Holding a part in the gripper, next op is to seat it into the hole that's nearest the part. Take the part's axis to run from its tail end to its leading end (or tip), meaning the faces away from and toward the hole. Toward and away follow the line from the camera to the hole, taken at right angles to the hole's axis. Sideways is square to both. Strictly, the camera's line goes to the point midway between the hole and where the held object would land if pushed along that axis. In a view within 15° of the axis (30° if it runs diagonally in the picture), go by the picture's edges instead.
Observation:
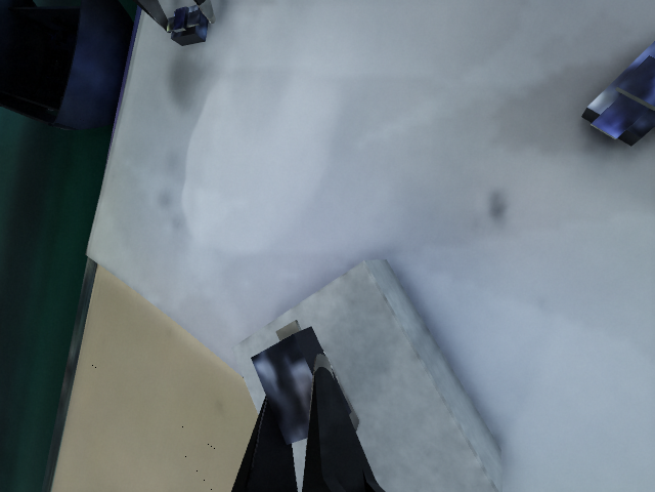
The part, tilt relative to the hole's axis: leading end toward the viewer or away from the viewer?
Toward
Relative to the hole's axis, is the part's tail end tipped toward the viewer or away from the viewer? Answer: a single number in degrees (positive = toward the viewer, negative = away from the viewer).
-3
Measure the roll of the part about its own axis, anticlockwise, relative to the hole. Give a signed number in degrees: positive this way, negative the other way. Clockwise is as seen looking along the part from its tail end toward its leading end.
-2
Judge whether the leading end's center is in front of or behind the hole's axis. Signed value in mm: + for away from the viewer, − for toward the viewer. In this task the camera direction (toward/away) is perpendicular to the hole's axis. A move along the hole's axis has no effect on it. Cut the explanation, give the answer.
-24.7
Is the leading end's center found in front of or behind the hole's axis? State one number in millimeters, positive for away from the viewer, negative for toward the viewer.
-24.7
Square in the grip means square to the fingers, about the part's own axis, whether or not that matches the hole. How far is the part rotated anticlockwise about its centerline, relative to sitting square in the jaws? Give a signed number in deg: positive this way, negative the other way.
-1
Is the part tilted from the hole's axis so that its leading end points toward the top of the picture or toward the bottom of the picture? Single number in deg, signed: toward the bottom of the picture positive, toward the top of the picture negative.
0
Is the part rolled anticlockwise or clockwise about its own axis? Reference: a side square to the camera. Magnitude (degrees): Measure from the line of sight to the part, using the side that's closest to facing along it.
7° clockwise
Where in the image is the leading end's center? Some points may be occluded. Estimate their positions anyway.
(314, 373)
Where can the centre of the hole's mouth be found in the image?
(324, 397)
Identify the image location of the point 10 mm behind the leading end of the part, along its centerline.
(295, 386)
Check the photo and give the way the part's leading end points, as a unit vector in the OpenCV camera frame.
[0.51, -0.02, 0.86]
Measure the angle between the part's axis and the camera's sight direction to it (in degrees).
40
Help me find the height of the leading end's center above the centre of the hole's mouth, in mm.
30.8
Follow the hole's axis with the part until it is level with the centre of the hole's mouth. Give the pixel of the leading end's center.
(353, 347)
